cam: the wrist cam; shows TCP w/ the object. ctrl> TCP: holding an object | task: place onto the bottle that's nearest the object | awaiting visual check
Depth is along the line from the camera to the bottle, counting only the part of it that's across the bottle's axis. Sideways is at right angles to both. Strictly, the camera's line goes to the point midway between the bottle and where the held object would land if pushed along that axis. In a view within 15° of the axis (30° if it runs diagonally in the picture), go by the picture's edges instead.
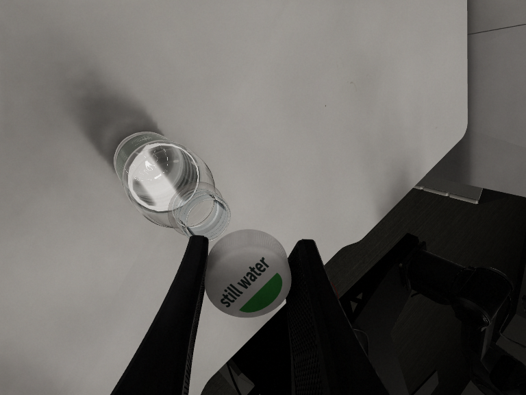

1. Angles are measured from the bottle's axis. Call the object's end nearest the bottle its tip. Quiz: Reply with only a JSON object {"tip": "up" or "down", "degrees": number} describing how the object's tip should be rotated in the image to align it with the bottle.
{"tip": "down", "degrees": 23}

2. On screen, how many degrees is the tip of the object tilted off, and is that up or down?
23°, up

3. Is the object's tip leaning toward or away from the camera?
It's leaning away from the camera.

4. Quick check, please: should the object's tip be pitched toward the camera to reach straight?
Yes

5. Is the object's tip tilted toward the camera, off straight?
No.

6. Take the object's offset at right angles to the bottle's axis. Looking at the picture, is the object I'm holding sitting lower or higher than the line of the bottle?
lower

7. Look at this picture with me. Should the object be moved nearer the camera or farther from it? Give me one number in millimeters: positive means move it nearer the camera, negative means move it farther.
+1.9 mm

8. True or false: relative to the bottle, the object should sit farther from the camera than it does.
False

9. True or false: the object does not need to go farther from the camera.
True
